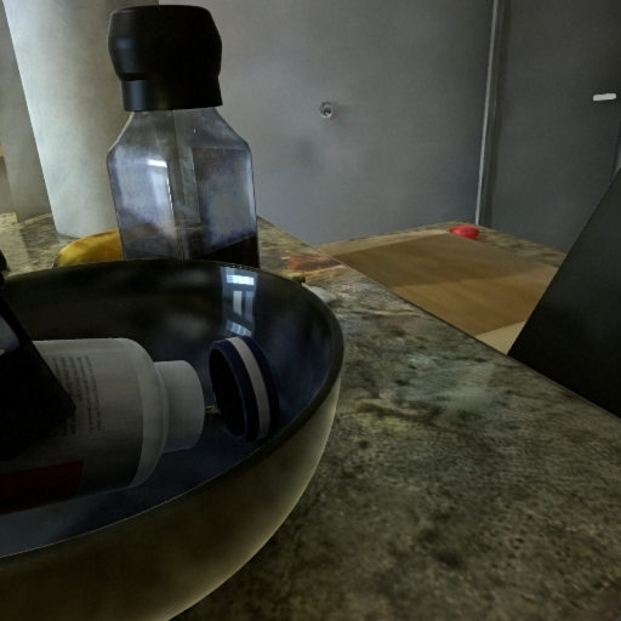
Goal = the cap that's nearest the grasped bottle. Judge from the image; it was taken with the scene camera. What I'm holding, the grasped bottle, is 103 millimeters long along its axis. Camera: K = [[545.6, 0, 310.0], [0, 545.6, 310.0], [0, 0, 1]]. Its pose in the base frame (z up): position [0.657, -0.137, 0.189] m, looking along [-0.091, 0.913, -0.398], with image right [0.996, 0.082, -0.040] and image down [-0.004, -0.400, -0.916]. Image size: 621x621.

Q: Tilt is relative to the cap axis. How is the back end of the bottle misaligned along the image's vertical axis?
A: Tilted up
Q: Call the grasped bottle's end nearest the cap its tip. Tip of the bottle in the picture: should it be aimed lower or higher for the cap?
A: higher
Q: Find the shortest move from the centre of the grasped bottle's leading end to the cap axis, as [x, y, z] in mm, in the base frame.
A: [1.0, -1.5, -0.1]
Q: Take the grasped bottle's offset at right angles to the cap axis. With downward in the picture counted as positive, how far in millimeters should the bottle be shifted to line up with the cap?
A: +1.0 mm
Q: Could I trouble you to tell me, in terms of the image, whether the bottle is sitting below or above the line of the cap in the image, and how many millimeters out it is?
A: Above, 1.0 mm
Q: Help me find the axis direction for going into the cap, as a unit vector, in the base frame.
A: [0.83, 0.56, 0.00]
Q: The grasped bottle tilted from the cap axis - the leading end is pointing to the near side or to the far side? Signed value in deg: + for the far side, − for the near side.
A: +16.2
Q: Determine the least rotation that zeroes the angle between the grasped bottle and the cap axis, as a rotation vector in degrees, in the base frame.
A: [9, -14, -9]
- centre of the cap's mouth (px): [226, 393]
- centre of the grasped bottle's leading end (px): [183, 404]
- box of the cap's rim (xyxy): [209, 348, 244, 439]
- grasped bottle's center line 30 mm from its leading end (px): [99, 414]
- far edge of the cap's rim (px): [215, 396]
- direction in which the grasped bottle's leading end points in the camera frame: [0.77, -0.01, 0.64]
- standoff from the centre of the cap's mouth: 15.9 mm
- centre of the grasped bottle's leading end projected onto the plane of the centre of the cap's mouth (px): [224, 391]
